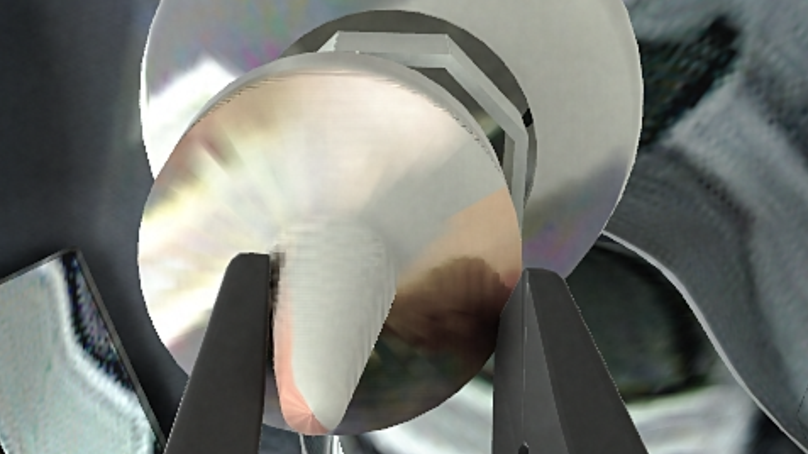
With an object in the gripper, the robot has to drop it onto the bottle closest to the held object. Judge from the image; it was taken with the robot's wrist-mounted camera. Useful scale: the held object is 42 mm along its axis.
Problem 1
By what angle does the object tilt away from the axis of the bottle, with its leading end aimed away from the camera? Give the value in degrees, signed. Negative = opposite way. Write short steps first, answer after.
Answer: Leading end at (334, 220)
30 mm back along its center line: (320, 343)
If it were straight, that would be at (317, 350)
The difference has a component of 6.9 px nearer to the camera
At about 10.9 px/mm, that's 6.9 / 10.9 = 0.6 mm
Its rear end leans asin(0.6 / 30) = 1° that way, so its leading end points further from the camera
Final answer: 1
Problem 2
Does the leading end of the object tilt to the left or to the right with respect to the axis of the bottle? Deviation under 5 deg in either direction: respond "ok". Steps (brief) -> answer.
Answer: Leading end at (334, 220)
30 mm back along its center line: (320, 343)
If it were straight, that would be at (317, 350)
The difference has a component of 2.4 px to the right
At about 12.1 px/mm, that's 2.4 / 12.1 = 0.2 mm
Its rear end leans asin(0.2 / 30) = 0° that way
Final answer: ok
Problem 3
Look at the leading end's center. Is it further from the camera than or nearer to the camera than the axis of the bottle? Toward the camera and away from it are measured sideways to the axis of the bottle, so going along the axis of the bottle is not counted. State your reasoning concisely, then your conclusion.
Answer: Leading end at (334, 220), bottle at (387, 187)
Gap along the axis ≈ 1.8 mm
Pushed straight on, it lands at (335, 214)
Its miss has a component of 30.7 px further from the camera
Scale that way ≈ 8.7 px/mm
Offset = 30.7 / 8.7 = 3.5 mm
Final answer: Further
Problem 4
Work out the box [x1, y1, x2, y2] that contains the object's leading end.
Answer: [163, 50, 508, 376]
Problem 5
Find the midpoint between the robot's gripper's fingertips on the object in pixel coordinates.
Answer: (389, 288)
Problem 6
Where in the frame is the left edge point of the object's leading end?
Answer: (161, 207)
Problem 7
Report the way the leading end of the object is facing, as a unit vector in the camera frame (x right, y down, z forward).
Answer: [0.02, -0.29, 0.96]
